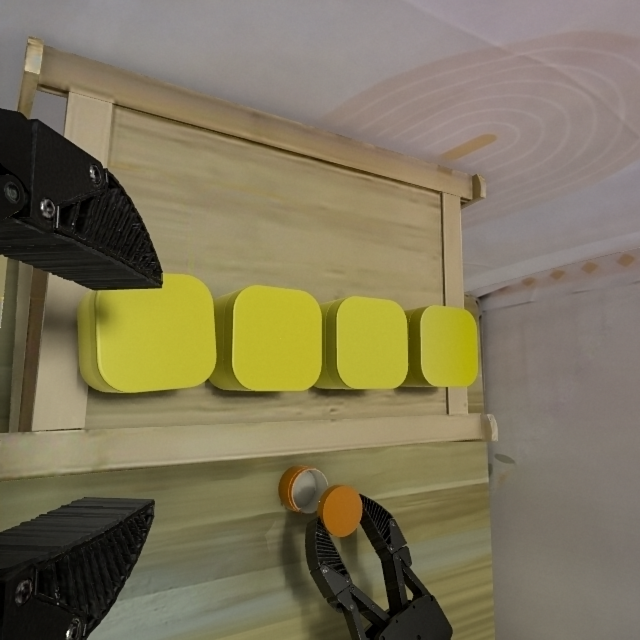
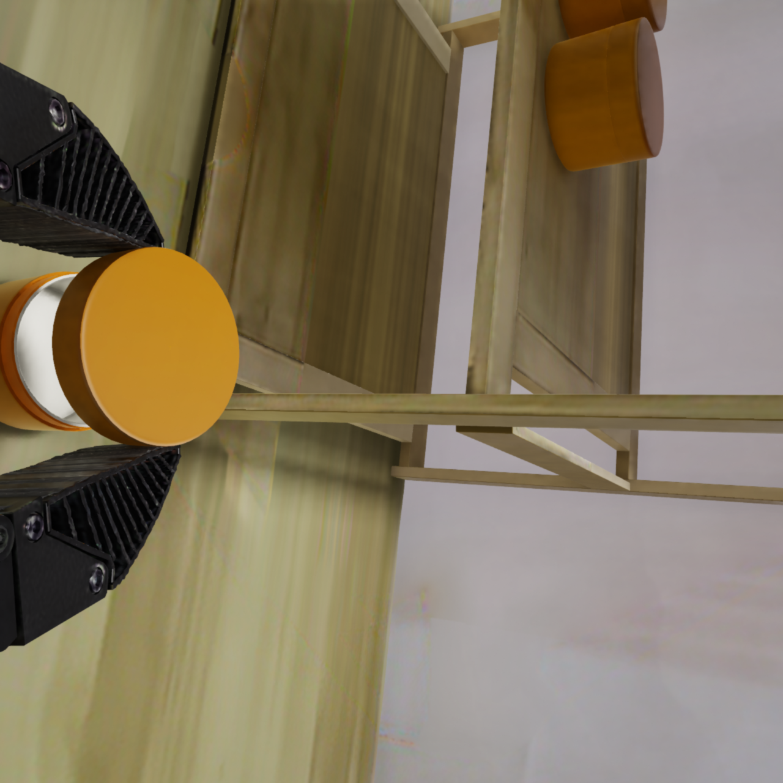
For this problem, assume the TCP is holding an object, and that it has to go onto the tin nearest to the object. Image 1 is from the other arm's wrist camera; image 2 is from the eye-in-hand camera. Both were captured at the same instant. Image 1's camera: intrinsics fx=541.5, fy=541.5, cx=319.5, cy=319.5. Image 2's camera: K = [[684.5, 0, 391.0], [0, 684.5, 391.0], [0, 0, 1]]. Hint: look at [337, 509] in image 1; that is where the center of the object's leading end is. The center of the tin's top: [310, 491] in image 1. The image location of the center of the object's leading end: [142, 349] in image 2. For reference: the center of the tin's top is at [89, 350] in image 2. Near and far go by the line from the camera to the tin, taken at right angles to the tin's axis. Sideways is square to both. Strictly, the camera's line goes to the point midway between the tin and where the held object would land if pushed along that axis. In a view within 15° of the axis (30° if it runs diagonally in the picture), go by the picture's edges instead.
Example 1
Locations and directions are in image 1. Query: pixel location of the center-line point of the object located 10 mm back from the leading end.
[342, 511]
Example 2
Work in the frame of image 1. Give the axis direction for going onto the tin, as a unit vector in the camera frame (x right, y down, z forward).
[-0.55, 0.12, 0.82]
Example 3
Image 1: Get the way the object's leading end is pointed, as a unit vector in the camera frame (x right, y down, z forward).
[-0.56, 0.12, 0.82]
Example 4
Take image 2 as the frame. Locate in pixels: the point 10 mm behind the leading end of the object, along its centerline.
[167, 347]
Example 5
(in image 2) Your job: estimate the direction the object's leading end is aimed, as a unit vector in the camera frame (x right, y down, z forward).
[-0.86, 0.01, 0.52]
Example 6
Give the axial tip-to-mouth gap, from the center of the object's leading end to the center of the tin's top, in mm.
43.5 mm
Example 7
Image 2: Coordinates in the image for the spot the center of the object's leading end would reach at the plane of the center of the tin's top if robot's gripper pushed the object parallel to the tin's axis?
[46, 356]
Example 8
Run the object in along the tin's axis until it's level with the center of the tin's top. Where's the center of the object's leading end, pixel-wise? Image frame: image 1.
[315, 502]
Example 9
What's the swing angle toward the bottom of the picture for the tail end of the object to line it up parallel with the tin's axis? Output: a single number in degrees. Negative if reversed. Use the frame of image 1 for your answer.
0
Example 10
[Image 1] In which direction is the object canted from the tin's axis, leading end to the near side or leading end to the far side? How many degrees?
0°
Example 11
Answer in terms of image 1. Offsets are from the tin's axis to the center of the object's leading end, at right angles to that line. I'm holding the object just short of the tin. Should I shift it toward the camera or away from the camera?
I should shift it toward the camera.
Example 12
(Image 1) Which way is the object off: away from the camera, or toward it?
away
